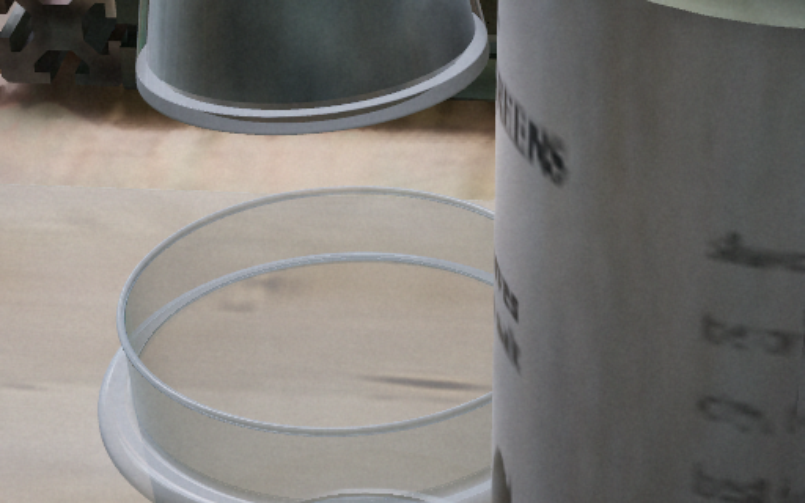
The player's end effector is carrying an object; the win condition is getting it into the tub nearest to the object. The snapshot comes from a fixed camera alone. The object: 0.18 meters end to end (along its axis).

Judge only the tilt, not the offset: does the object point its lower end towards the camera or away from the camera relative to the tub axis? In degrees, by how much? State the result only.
towards, 5 degrees

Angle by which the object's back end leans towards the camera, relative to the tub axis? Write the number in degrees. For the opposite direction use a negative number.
-5

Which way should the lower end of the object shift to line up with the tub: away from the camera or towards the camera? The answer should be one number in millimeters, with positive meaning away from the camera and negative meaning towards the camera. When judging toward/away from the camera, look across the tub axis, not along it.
3.2

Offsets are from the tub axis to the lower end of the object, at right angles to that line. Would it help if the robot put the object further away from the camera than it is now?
Yes

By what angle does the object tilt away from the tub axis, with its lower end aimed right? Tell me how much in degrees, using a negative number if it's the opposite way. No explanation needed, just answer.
3

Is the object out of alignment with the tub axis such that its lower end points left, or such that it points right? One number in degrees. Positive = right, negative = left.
3
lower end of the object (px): x=313, y=66
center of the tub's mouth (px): x=345, y=299
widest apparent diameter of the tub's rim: 440 px
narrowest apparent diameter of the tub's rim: 234 px
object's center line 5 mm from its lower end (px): x=310, y=39
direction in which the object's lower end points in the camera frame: [0.08, 0.90, 0.44]
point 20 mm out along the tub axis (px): x=341, y=206
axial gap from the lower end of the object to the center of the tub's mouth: 50.5 mm
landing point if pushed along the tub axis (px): x=325, y=309
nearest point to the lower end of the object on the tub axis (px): x=334, y=57
